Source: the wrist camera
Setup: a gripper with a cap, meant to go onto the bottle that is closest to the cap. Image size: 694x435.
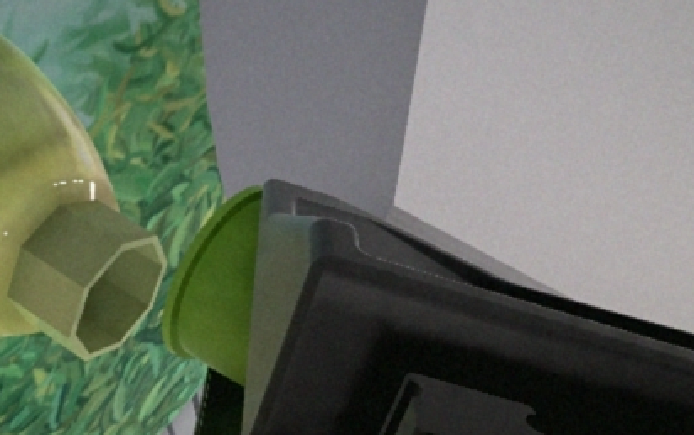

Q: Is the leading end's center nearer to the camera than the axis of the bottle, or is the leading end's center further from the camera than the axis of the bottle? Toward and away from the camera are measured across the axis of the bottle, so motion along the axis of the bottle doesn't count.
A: Nearer

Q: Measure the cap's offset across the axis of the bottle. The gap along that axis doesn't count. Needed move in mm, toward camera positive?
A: -6.7 mm

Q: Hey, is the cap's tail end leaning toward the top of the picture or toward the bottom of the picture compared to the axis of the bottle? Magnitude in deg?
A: 1 degree up

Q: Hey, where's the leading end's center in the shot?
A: (223, 272)

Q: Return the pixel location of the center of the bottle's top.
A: (121, 299)

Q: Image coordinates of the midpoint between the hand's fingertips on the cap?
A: (274, 274)

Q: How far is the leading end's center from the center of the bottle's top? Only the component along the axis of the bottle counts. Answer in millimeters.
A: 17.3 mm

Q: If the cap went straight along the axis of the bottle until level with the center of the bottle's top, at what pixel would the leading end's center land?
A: (146, 226)
